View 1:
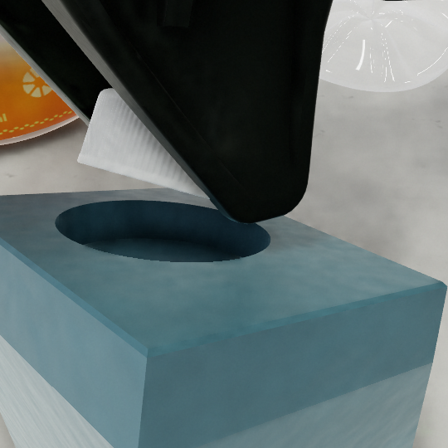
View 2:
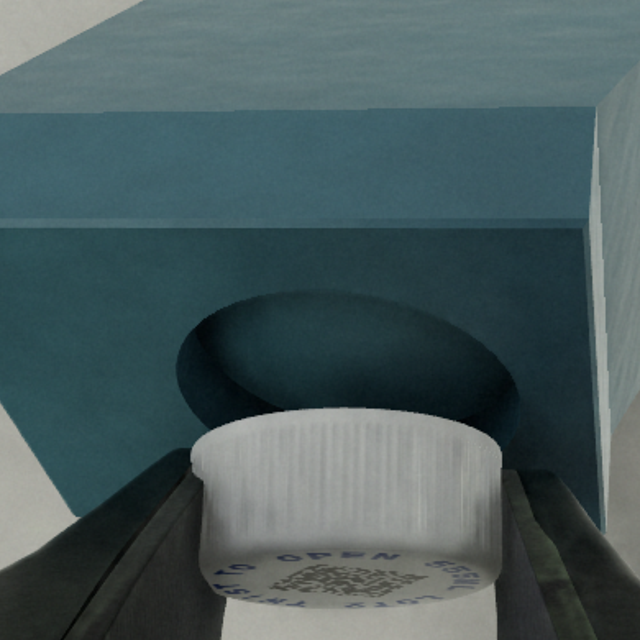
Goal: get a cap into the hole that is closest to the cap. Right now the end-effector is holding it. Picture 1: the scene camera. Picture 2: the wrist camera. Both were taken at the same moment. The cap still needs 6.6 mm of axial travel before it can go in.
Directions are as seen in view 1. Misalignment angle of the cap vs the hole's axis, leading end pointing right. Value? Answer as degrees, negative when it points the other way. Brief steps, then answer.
Leading end at [170, 187]
10 mm back along its center line: [187, 130]
If it were straight, that would be at [176, 128]
The difference has a component of 11.0 px right
At about 6.23 px/mm, that's 11.0 / 6.23 = 1.8 mm
Its tail end leans asin(1.8 / 10) = 10° that way, so its leading end points left
So: -10
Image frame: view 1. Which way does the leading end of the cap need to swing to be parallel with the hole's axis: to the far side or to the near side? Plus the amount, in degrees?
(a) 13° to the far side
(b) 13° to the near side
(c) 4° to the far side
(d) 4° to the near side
a
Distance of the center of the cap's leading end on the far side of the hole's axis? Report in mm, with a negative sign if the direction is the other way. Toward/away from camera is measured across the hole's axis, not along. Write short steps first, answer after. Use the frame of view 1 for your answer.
View 1: leading end at [170, 187], hole at [167, 227]
View 2: leading end at [347, 456], hole at [348, 398]
Let g be the gap along the axis, d the offset away from view 1's camera, and s the offset to the right in view 1
s ≈ -0.1 mm
In view 1 it looks 6.6 mm out along the axis: 0.96 g + 0.28 d = 6.6
In view 2 it looks 0.9 mm across the axis (right is positive): 0.95 d - 0.31 s = 0.9
Solving: g = 6.6 mm, d = 0.9 mm
So: 0.9
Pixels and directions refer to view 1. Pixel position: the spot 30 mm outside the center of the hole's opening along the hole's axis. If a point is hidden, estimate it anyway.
[185, 45]
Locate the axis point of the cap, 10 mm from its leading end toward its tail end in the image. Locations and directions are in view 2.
[346, 556]
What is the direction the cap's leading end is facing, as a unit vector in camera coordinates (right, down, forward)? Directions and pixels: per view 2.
[-0.01, -0.94, 0.34]
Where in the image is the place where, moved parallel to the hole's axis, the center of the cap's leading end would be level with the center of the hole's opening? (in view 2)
[356, 400]
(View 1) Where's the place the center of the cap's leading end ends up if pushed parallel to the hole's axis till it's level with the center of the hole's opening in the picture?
[166, 225]
